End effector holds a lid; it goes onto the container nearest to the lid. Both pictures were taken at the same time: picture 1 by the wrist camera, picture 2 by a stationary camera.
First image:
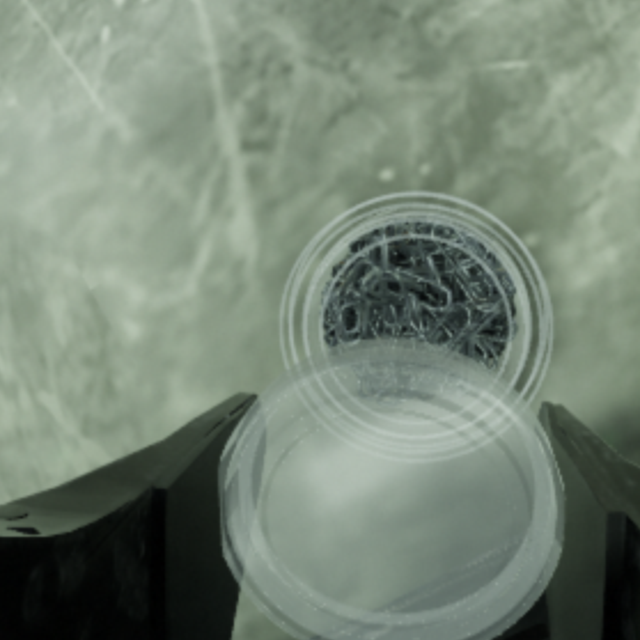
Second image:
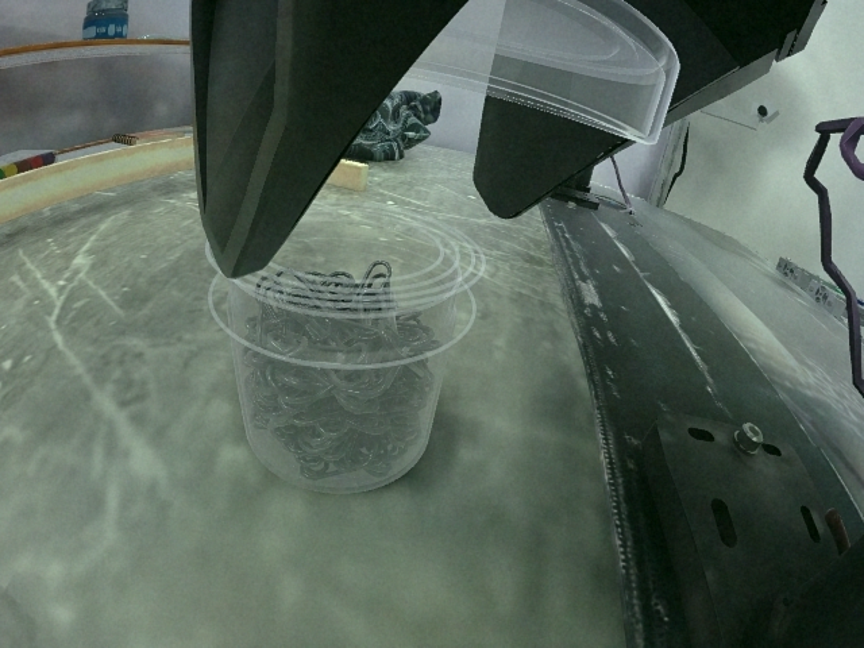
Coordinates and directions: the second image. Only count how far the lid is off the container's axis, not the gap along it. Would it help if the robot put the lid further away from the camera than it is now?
Yes
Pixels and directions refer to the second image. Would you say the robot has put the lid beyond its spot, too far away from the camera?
No
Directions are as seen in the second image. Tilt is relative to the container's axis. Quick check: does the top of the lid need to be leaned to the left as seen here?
Yes.
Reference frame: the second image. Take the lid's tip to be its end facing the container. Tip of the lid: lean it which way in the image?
Right
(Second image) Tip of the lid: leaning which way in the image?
Left
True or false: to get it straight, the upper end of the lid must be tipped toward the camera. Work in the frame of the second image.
False
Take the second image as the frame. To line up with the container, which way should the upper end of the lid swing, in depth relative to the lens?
Away from the lens
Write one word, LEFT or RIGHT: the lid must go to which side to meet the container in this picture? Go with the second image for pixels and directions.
LEFT
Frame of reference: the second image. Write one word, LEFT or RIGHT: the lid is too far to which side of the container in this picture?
RIGHT
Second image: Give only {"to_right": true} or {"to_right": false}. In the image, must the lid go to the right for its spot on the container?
{"to_right": false}
